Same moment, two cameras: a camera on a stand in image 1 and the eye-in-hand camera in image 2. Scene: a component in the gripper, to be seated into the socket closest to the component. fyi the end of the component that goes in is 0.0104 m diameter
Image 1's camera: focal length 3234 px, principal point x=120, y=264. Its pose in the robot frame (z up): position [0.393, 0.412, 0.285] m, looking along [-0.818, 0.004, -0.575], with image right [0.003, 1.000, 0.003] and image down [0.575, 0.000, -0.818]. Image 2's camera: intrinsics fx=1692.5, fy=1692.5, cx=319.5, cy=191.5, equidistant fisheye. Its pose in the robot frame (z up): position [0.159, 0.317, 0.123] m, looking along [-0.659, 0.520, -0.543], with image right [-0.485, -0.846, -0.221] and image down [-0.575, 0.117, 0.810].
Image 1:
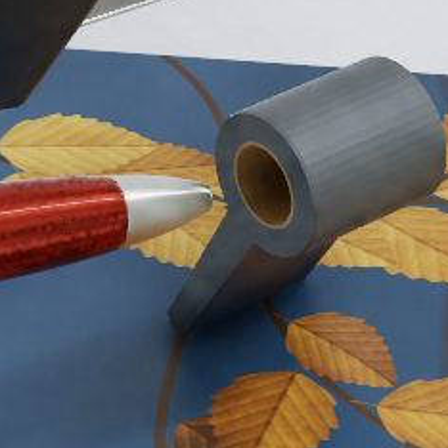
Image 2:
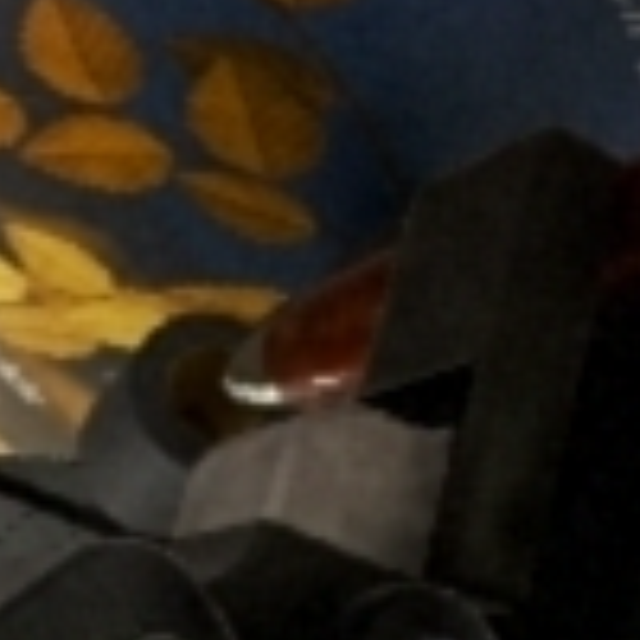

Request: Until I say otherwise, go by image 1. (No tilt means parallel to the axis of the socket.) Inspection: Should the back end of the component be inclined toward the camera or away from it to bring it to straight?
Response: The back end should be inclined 2° toward the camera.

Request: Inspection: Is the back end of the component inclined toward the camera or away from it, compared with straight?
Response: The back end is inclined 2° away from the camera.

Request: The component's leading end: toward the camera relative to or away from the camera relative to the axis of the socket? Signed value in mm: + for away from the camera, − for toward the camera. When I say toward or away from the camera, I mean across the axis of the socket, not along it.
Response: -2

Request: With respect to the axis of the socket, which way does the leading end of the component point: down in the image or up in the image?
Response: Down
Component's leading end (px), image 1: x=207, y=196
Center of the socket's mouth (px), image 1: x=263, y=185
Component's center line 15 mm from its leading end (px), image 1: x=111, y=212
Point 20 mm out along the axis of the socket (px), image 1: x=150, y=235
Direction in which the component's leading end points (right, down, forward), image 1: [0.87, -0.16, 0.47]
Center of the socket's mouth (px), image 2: x=217, y=393
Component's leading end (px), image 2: x=238, y=380
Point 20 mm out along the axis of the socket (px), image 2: x=277, y=330
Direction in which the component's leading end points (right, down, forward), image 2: [-0.48, 0.26, 0.84]
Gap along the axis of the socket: 10 mm
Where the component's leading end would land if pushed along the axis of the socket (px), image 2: x=209, y=411
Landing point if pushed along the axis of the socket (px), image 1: x=265, y=171

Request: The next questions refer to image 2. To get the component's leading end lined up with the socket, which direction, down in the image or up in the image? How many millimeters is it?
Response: Up, 2 mm

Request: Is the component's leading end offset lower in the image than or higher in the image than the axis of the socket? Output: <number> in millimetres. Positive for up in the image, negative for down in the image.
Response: -2

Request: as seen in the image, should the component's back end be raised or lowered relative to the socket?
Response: it should be raised.

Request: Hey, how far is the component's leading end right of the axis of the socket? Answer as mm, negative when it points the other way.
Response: -1

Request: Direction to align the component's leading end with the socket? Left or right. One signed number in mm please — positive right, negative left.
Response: 1
